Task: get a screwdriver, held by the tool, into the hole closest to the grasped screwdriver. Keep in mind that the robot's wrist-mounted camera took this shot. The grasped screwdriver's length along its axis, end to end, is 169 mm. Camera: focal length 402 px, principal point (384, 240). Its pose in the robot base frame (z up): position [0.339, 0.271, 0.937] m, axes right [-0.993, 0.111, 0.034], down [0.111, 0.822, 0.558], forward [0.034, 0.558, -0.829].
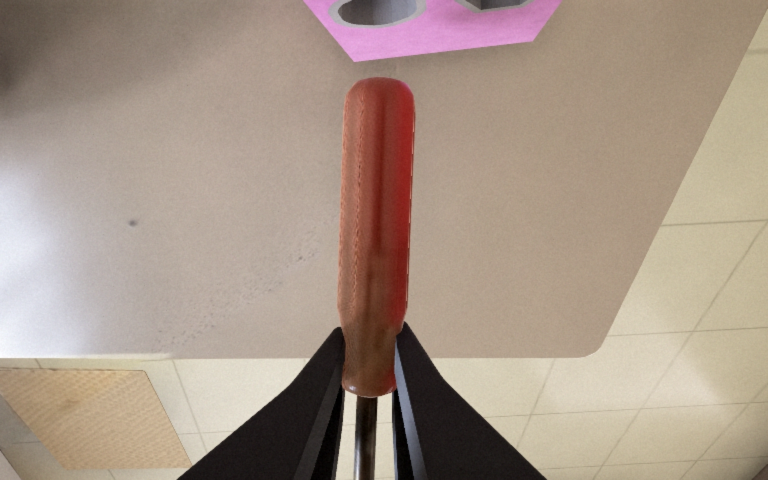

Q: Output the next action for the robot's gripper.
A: Tilt the screwdriver's back end 6° to the right and 8° further from the camera, pivoting on its leading end. Then slide it straight in.

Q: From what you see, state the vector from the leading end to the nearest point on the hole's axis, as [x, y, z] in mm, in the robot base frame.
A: [-0.3, 0.1, -0.2]

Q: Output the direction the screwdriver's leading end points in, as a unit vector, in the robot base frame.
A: [-0.15, -0.84, -0.52]

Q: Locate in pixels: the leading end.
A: (381, 80)

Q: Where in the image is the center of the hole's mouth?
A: (377, 10)

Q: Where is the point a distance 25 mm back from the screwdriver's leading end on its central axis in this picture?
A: (377, 181)

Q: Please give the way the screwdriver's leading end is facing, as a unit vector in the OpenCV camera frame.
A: [0.04, -1.00, -0.04]

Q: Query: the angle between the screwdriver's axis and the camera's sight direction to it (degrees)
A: 71°

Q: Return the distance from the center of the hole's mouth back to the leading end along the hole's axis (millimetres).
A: 16.0 mm

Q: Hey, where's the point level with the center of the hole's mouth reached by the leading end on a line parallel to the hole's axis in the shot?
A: (376, 10)

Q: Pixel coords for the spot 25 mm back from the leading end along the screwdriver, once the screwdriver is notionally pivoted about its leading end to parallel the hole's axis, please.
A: (388, 181)
